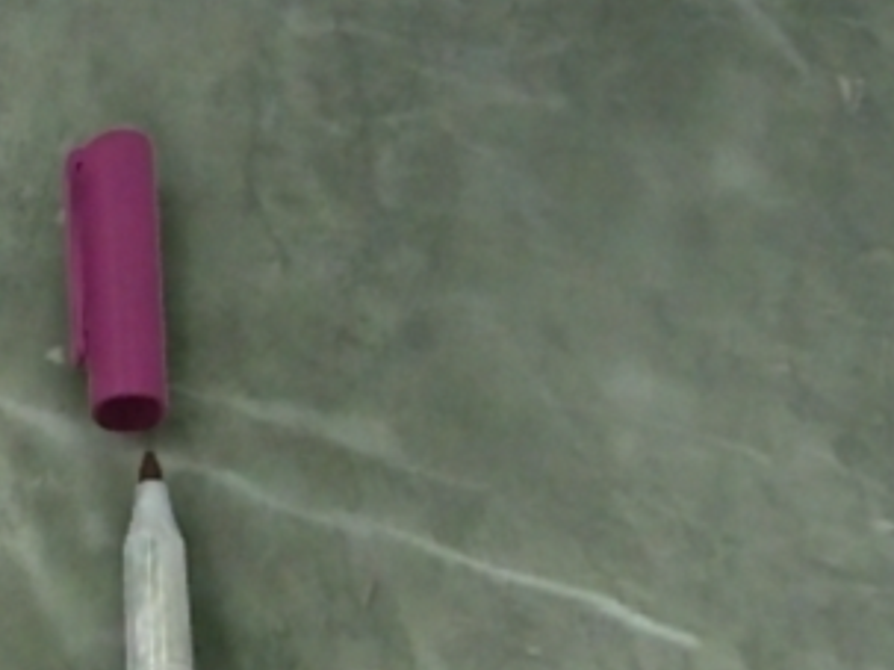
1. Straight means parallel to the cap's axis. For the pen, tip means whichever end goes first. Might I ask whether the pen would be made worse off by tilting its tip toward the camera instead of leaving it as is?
No
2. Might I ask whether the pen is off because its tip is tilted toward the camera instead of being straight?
No
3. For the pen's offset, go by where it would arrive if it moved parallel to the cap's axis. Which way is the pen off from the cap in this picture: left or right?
right
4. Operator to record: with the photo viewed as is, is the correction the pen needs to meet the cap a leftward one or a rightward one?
Leftward
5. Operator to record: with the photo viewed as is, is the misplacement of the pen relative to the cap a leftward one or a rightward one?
Rightward
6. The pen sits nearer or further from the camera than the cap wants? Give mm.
Nearer, 4.5 mm.
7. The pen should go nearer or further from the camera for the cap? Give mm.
Further, 4.5 mm.
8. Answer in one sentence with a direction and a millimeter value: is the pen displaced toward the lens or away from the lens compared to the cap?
It is displaced 4.5 mm toward the lens.
